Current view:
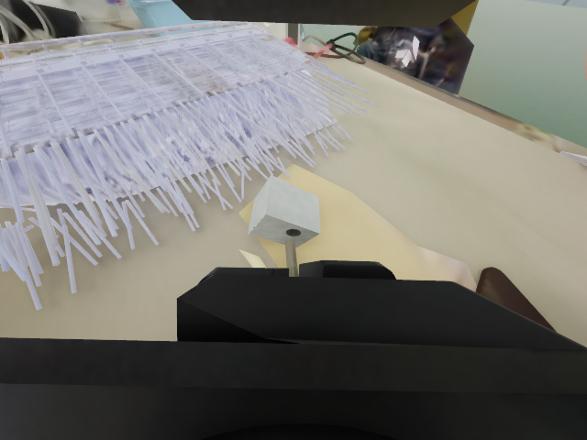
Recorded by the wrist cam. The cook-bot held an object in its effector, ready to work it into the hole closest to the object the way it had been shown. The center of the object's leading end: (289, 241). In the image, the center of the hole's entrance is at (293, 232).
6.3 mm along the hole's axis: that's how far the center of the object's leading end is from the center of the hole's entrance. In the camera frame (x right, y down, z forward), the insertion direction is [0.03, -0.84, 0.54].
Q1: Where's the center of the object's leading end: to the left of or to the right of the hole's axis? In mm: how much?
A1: 3 mm left

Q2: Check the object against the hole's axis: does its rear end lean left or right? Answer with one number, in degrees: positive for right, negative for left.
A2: +7.1

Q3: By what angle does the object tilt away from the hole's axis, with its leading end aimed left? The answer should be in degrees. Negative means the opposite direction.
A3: +7.1

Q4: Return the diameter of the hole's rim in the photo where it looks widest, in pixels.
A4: 13

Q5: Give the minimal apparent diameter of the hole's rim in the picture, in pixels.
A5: 6

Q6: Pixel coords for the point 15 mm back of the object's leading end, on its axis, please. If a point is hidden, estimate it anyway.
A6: (291, 259)

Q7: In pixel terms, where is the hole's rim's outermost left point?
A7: (286, 232)

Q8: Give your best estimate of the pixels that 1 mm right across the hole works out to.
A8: 1.2

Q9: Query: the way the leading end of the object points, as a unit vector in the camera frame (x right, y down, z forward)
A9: [-0.09, -0.84, 0.54]

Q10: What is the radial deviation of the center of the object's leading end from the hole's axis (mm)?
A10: 4
